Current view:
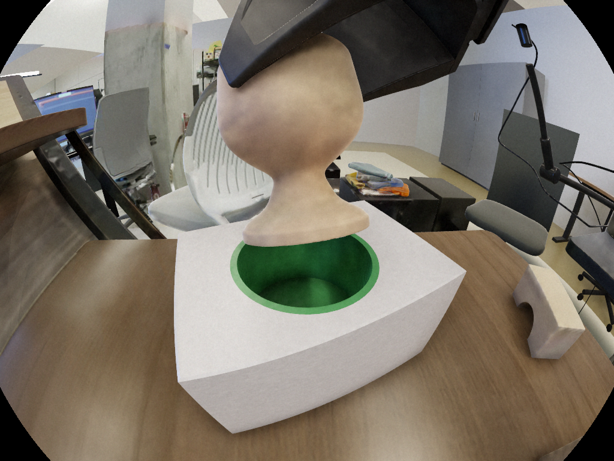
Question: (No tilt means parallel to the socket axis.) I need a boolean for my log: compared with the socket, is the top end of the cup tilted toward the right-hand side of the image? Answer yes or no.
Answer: no

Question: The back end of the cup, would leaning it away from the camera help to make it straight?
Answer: No

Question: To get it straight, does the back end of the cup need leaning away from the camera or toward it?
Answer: Toward the camera
